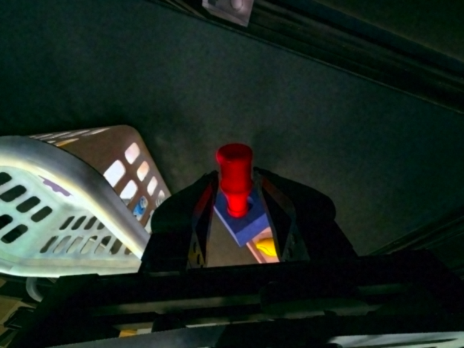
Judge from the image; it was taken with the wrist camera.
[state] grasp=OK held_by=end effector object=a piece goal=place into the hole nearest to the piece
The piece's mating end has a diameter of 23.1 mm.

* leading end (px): [237, 209]
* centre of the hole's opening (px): [242, 203]
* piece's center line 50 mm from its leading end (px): [235, 174]
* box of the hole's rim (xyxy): [231, 195, 253, 213]
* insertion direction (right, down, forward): [0.26, 0.77, 0.58]
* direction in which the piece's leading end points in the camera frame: [0.06, 0.80, 0.60]
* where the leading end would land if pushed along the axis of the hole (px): [239, 214]
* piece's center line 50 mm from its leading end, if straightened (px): [225, 175]
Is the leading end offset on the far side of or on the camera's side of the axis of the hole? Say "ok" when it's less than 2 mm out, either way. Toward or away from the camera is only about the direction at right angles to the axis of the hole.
camera's side
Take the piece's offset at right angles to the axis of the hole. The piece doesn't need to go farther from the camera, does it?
Yes, it does.
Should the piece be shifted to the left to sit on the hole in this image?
No
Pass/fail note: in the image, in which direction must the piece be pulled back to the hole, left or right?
Right
